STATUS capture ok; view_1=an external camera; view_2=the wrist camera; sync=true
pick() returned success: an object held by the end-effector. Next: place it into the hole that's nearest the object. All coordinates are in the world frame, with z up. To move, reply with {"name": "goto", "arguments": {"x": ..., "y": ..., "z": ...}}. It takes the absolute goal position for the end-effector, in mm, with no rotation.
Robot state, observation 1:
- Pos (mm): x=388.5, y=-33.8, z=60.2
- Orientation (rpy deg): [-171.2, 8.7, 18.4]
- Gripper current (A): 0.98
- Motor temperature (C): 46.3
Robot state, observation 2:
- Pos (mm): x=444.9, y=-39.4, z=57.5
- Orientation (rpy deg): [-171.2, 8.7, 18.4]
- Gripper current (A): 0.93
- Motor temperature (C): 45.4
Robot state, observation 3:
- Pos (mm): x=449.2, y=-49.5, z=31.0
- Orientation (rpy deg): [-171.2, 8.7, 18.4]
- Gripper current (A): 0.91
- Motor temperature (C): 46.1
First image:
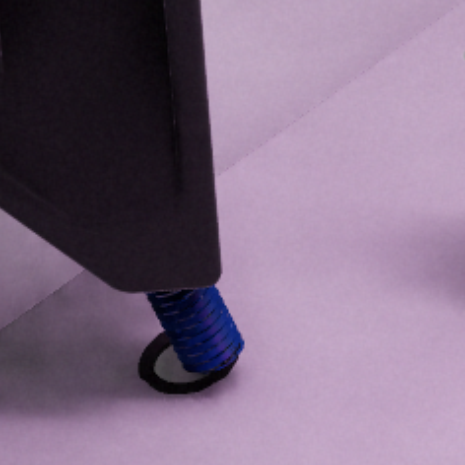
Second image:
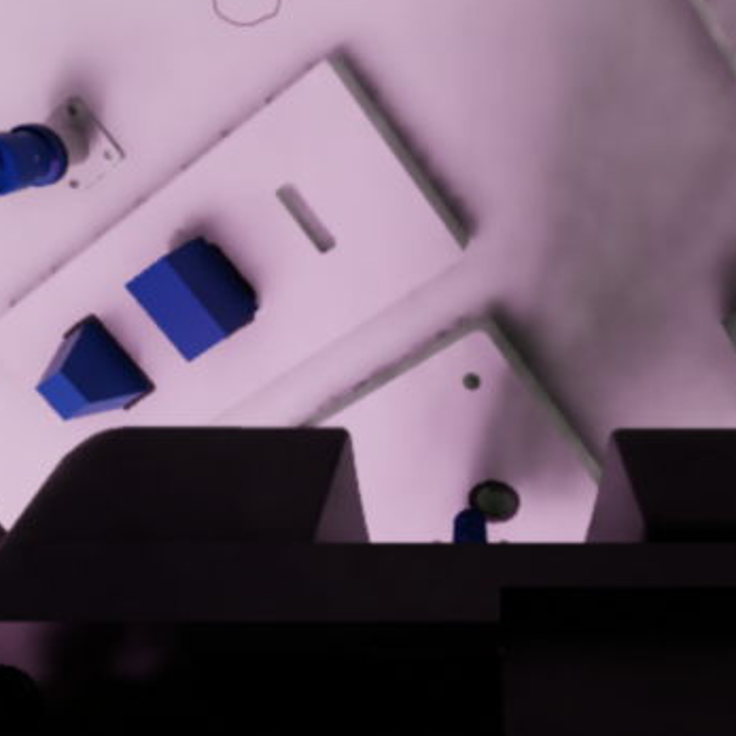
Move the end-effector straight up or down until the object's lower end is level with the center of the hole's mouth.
{"name": "goto", "arguments": {"x": 449.2, "y": -49.5, "z": 27.0}}
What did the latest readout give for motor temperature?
46.1 C
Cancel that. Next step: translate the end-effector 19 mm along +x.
{"name": "goto", "arguments": {"x": 468.2, "y": -49.5, "z": 31.0}}
